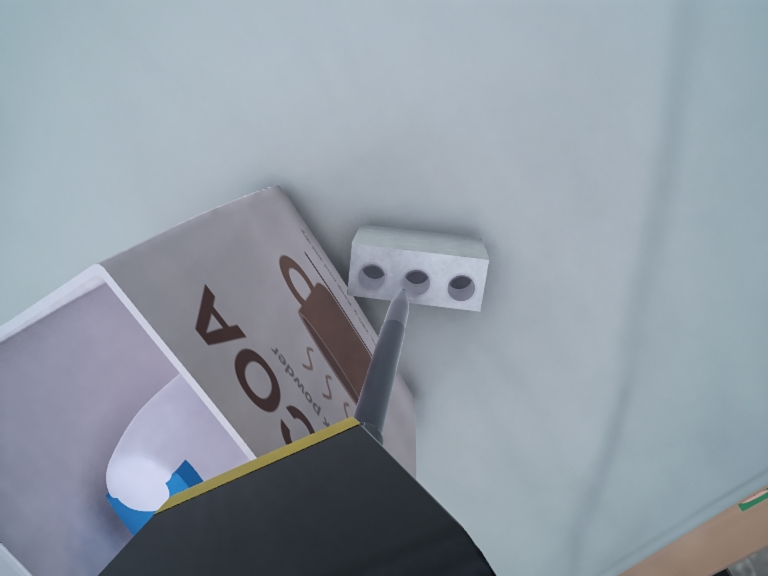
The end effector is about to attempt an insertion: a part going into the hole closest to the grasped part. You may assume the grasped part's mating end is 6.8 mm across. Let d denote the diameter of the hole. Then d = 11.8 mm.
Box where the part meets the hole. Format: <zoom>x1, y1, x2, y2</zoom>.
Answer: <zoom>350, 240, 450, 340</zoom>
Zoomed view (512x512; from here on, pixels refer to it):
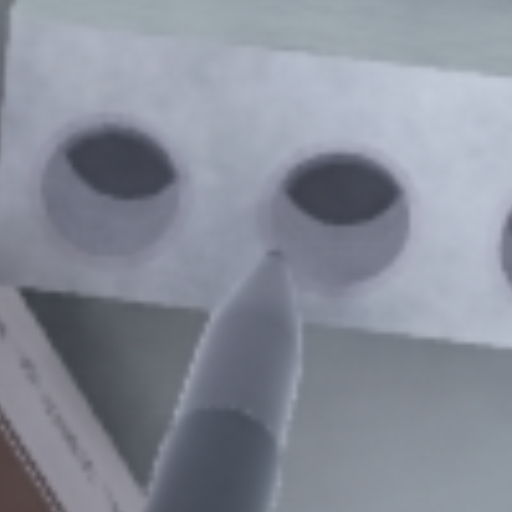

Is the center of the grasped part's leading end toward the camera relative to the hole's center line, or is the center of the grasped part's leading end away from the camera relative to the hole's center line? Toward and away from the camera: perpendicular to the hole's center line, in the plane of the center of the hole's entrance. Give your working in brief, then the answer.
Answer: Leading end at x=277, y=251, hole at x=339, y=219
Gap along the axis ≈ 1.4 mm
Pushed straight in, it lands at x=278, y=246
Its miss has a component of 32.5 px away from the camera
Scale that way ≈ 11.21 px/mm
Offset = 32.5 / 11.21 = 2.9 mm
=> Away

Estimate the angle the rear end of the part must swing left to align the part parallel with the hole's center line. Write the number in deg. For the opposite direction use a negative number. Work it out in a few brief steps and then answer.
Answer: Leading end at x=277, y=251
30 mm back along its center line: x=239, y=393
If it were straight, that would be at x=261, y=378
The difference has a component of 20.4 px left
At about 13.35 px/mm, that's 20.4 / 13.35 = 1.5 mm
Its rear end leans asin(1.5 / 30) = 3° that way, so its leading end points right
=> -3

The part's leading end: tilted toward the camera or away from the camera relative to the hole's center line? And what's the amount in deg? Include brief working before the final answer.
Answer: If it were straight, the part would be seen about 19° from end-on
It's seen about 22° from end-on
Its rear end leans 22 - 19 = 3° away from the camera, so its leading end points toward the camera
=> 3° toward
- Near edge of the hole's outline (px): x=346, y=151
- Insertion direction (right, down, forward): [0.07, -0.32, 0.95]
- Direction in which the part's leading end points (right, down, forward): [0.13, -0.35, 0.93]
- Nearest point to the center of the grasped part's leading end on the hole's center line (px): x=339, y=224
